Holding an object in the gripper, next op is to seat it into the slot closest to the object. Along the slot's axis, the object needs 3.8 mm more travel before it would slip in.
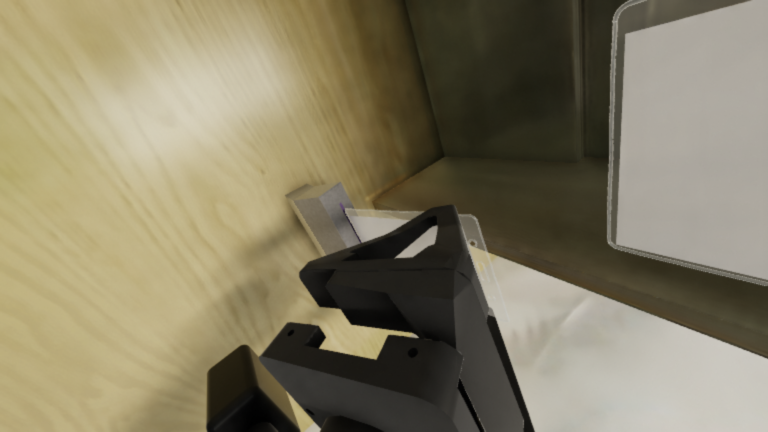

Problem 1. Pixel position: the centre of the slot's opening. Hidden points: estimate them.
(363, 246)
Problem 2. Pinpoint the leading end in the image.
(363, 245)
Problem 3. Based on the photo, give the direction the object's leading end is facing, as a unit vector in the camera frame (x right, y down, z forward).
[-0.63, -0.04, 0.77]
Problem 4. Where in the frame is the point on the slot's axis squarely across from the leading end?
(366, 246)
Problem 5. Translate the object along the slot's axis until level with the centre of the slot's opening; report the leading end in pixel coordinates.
(360, 245)
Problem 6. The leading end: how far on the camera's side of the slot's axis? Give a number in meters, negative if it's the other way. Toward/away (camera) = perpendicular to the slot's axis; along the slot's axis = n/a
0.0035
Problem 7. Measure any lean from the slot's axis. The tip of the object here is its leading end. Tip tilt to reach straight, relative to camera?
6° toward the camera.
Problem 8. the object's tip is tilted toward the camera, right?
no
